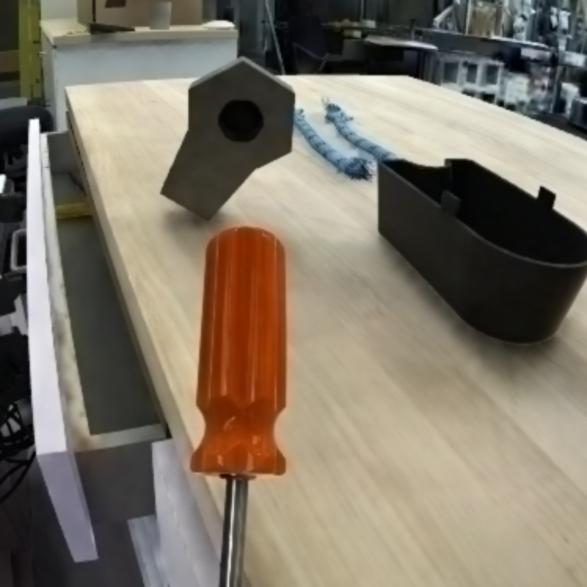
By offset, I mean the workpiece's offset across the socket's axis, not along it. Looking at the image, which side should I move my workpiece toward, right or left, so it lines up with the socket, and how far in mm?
Left, 2.3 mm
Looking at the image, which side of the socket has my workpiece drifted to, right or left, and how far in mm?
Right, 2.3 mm
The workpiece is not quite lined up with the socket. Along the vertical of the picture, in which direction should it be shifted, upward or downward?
Downward
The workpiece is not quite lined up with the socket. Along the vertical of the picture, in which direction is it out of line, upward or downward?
Upward
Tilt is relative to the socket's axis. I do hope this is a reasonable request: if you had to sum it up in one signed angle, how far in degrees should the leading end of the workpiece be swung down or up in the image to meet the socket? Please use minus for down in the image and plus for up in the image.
-32°
